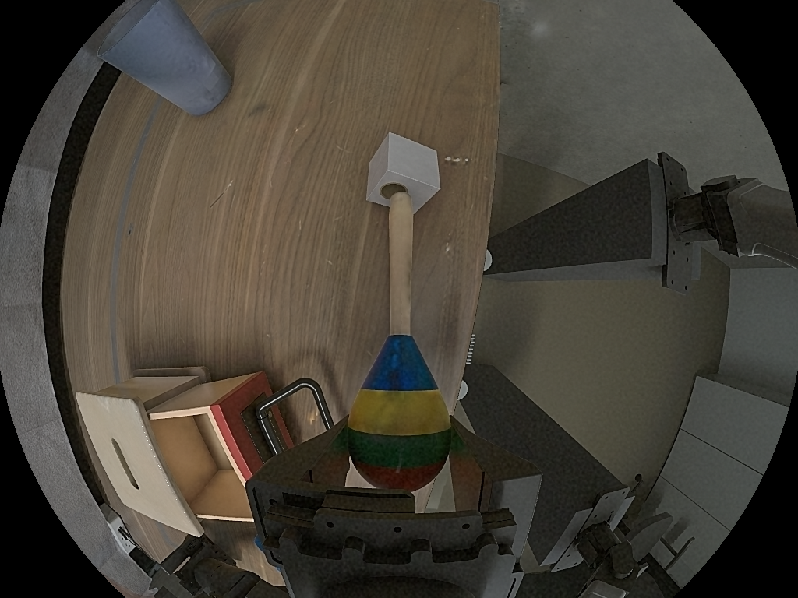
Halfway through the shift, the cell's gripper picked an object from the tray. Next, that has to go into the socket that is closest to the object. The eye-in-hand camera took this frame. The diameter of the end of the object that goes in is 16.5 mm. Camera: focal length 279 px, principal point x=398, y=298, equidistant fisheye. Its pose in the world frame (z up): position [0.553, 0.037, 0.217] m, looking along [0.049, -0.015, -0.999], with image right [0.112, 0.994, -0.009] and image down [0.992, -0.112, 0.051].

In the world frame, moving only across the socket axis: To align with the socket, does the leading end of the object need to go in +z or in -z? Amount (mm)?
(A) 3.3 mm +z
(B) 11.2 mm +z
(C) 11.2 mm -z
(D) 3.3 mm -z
A

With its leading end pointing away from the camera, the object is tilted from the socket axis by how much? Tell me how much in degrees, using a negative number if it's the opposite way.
-1

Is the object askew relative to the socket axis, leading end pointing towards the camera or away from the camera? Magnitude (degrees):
towards, 1°

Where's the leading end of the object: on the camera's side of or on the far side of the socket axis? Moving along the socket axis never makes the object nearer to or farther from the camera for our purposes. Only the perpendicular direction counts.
far side

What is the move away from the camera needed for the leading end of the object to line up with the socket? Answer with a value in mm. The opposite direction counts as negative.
-3.5

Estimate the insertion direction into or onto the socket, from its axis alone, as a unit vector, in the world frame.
[-0.93, 0.11, -0.34]

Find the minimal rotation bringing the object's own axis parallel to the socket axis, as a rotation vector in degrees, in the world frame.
[0, -1, 0]

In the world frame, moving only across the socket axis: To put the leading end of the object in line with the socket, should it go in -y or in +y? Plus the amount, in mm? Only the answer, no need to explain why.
-y, 5.3 mm

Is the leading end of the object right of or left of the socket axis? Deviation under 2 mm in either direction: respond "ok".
right

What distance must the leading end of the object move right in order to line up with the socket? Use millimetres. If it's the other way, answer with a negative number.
-5.6

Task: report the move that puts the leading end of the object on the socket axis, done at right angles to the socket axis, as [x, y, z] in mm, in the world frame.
[-1.8, -5.3, 3.3]

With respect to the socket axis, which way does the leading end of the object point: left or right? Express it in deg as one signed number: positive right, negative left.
0

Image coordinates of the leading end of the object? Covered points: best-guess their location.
x=401, y=196

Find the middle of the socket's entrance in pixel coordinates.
x=393, y=191

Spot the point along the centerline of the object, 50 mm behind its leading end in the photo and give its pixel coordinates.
x=400, y=258

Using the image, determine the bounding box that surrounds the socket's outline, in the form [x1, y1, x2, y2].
[381, 183, 405, 198]

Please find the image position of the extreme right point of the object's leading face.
x=411, y=196

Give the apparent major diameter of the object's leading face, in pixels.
19 px

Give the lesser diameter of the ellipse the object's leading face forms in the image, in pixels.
11 px

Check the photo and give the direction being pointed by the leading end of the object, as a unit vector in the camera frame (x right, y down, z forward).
[0.01, -0.96, 0.28]

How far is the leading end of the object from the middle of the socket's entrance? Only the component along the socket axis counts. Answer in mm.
1.5 mm

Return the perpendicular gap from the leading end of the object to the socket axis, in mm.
6.6 mm
